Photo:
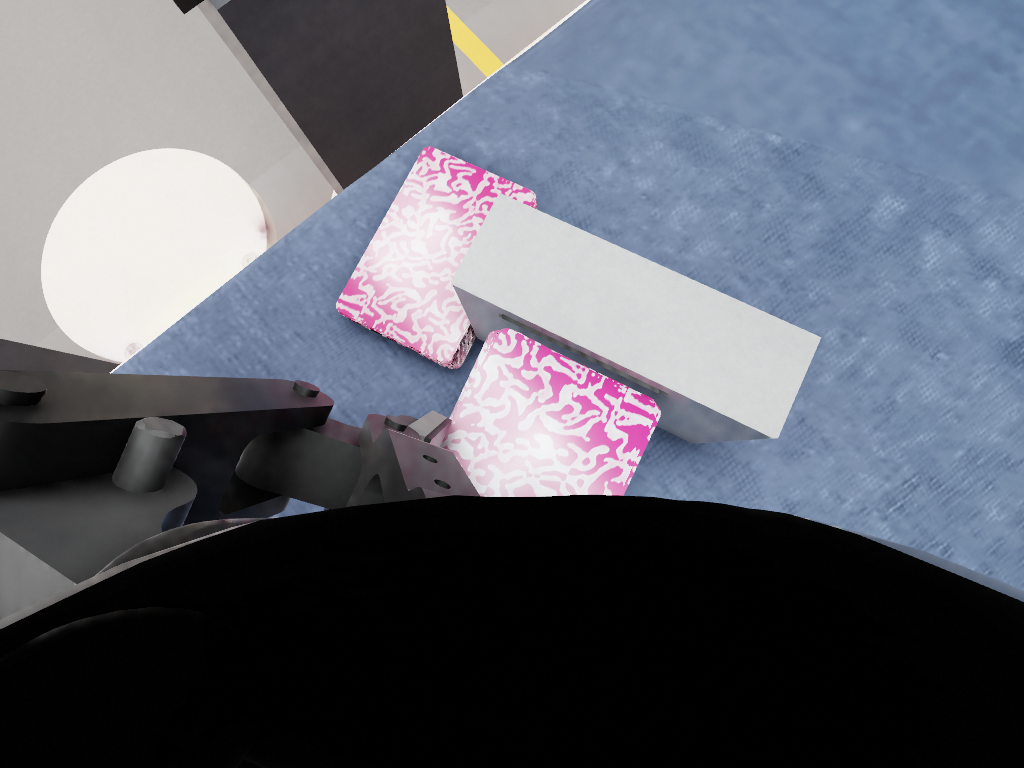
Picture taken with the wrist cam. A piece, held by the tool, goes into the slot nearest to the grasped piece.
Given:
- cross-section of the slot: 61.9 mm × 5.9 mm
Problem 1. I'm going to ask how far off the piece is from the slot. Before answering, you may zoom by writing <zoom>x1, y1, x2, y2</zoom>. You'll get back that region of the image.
<zoom>420, 250, 790, 620</zoom>
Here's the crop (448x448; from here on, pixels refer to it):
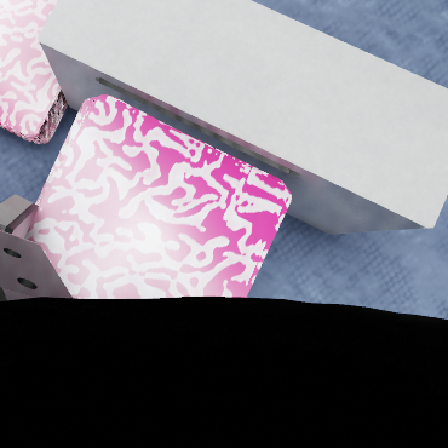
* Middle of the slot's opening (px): (195, 126)
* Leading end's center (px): (192, 137)
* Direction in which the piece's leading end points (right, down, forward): [0.43, -0.89, 0.13]
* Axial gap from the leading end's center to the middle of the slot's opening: 3 mm
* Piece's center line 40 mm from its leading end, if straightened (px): (125, 271)

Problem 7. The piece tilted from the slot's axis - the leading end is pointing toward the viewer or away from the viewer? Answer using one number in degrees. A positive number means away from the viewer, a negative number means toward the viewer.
1

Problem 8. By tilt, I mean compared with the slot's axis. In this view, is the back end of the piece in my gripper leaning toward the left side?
No

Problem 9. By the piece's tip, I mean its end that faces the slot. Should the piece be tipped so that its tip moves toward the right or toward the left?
Its tip should move toward the right.

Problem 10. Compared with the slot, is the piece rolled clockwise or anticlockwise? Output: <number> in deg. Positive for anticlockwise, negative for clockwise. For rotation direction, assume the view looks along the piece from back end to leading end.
-7

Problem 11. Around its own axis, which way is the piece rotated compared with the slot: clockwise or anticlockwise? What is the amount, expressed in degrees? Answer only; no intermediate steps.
Clockwise, 7°
